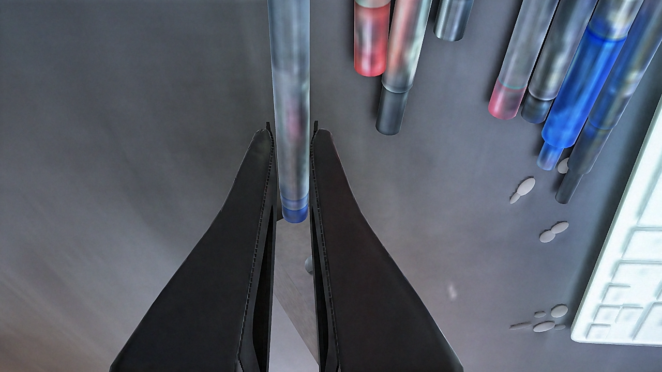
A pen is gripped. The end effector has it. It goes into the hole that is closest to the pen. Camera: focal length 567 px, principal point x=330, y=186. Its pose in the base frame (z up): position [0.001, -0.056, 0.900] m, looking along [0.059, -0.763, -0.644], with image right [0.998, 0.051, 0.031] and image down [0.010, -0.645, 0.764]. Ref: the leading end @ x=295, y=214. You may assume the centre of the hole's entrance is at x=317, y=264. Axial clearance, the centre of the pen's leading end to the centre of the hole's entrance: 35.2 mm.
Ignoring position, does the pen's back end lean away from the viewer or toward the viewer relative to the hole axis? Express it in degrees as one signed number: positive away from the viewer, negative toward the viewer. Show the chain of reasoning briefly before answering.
Leading end at x=295, y=214
50 mm back along its center line: x=291, y=82
If it were straight, that would be at x=291, y=81
The difference has a component of 1.2 px toward the viewer
At about 2.83 px/mm, that's 1.2 / 2.83 = 0.4 mm
Its back end leans asin(0.4 / 50) = 0° that way
Final answer: 0
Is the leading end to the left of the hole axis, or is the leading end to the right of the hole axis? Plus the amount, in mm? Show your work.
Leading end at x=295, y=214, hole at x=317, y=264
Gap along the axis ≈ 35.2 mm
Pushed straight in, it lands at x=297, y=276
Its miss has a component of 20.9 px to the left
Scale that way ≈ 2.89 px/mm
Offset = 20.9 / 2.89 = 7.2 mm
Final answer: 7.2 mm left
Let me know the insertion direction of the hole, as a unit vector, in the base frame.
[0.02, -1.00, 0.00]
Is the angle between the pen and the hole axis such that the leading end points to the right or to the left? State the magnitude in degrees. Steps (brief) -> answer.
Leading end at x=295, y=214
50 mm back along its center line: x=291, y=82
If it were straight, that would be at x=291, y=81
The difference has a component of 0.2 px to the left
At about 4.39 px/mm, that's 0.2 / 4.39 = 0.0 mm
Its back end leans asin(0.0 / 50) = 0° that way
Final answer: 0°
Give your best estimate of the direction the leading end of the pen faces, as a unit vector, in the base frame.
[0.02, -1.00, -0.01]
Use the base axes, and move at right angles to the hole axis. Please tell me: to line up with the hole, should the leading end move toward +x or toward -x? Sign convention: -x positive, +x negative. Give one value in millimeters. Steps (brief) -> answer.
Move to the right ≈ 7.2 mm, along [1.00, 0.02, 0.00]
Move away from the viewer ≈ 4.5 mm, along [0.00, 0.00, -1.00]
x: 7.2 × 1.0 + 4.5 × 0.0 = 7.2 mm
Final answer: -7.2
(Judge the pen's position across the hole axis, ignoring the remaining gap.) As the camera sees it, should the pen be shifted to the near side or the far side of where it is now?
the far side
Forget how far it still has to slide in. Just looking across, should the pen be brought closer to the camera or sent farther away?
farther away
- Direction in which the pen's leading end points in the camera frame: [-0.03, 0.64, 0.77]
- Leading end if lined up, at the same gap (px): x=319, y=202
